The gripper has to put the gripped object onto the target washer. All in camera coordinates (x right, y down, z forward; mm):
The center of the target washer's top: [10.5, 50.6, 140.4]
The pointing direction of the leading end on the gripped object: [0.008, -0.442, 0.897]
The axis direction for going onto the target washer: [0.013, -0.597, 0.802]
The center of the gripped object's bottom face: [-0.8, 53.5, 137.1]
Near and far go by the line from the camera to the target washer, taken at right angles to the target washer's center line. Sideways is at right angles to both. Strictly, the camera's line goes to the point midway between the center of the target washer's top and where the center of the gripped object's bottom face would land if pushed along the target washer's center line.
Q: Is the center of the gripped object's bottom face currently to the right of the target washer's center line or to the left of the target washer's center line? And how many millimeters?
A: 11.2 mm left
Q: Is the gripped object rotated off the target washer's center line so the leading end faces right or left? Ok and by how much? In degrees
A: 1° left
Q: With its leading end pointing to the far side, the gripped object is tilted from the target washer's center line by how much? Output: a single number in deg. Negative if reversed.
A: 10
